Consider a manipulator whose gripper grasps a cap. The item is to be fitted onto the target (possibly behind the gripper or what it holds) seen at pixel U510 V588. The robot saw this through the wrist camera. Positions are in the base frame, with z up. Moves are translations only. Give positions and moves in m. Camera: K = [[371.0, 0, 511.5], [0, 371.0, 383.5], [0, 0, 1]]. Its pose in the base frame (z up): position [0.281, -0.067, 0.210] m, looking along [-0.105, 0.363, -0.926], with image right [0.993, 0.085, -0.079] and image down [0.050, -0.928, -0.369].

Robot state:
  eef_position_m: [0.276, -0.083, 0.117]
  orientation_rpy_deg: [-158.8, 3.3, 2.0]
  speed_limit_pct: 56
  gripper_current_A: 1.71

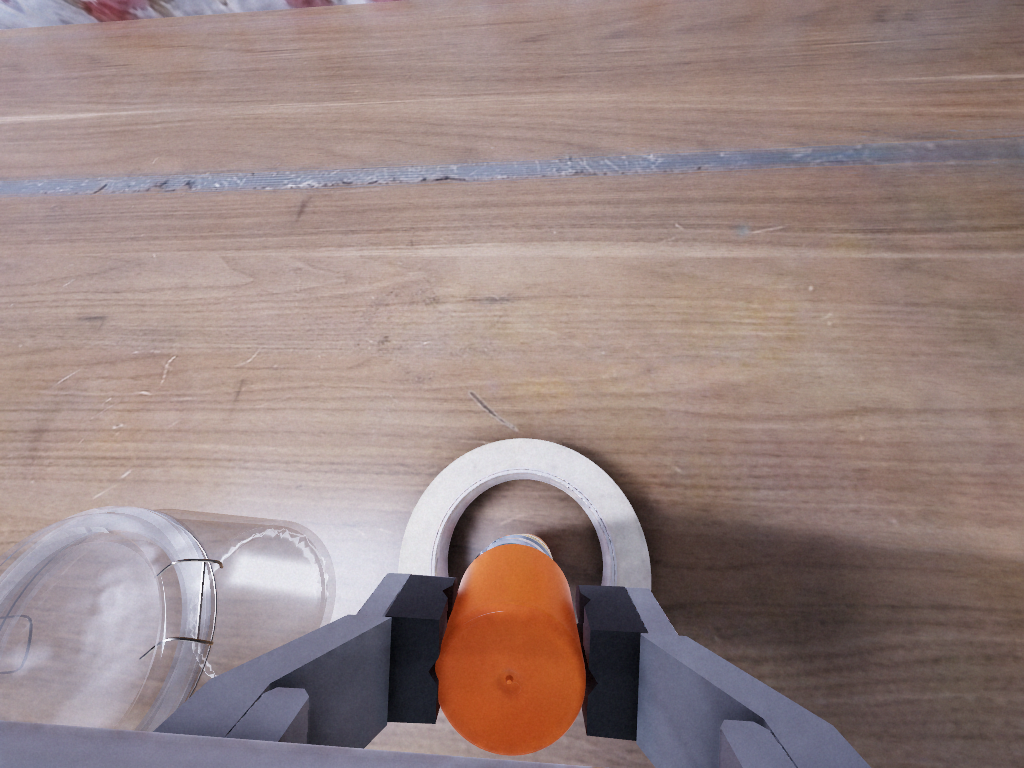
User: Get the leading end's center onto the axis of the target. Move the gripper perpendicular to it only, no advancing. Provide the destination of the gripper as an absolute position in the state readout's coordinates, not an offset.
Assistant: [0.274, -0.082, 0.117]
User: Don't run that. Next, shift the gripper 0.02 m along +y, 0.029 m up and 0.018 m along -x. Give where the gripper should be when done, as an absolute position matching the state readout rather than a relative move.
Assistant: [0.258, -0.063, 0.146]
